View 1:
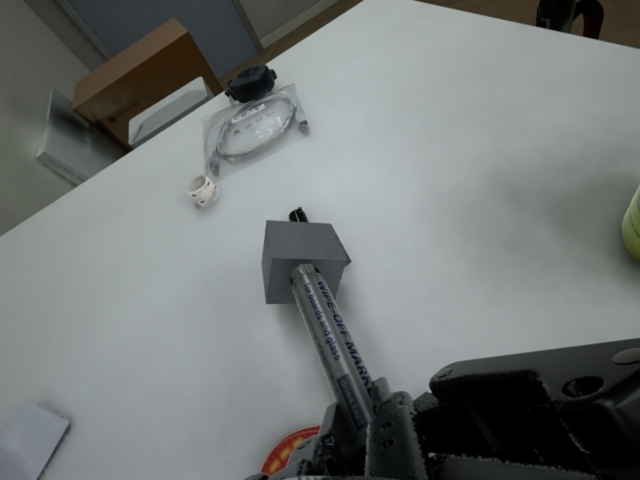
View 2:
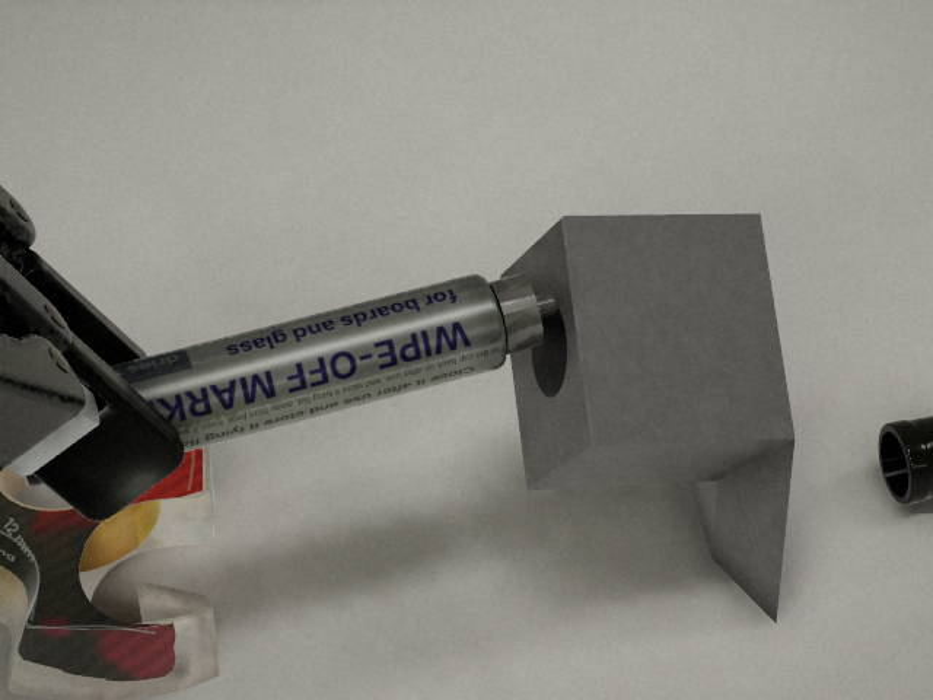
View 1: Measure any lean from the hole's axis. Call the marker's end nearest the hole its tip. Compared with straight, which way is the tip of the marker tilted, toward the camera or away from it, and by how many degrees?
Toward the camera, 12°
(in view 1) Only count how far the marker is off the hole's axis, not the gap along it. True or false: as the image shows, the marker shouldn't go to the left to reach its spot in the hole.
True
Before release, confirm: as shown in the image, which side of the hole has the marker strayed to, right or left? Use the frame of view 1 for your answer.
Left
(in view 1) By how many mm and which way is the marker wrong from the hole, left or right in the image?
1 mm left
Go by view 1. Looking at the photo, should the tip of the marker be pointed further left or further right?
It should be pointed further right.
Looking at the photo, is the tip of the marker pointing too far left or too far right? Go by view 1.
It's pointing too far left.
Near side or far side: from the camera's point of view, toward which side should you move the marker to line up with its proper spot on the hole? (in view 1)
Far side
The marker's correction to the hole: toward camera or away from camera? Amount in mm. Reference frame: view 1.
Away from camera, 13 mm.
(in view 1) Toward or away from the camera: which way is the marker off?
Toward the camera
